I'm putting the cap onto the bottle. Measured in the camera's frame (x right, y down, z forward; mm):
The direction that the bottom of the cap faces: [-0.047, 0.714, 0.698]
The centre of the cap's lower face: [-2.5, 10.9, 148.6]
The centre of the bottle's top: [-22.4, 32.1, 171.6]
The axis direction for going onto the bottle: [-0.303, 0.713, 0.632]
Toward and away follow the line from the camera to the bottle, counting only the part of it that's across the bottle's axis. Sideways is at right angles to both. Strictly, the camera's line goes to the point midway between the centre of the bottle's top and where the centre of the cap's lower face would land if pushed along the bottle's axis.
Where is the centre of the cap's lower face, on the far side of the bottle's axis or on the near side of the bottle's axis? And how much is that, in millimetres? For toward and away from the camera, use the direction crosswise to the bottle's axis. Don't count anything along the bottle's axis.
Near side, 0.9 mm
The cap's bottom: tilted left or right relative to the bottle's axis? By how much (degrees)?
Right, 13.8 degrees
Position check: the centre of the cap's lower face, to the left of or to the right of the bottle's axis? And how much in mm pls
Right, 10.1 mm
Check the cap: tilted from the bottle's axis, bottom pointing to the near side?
No
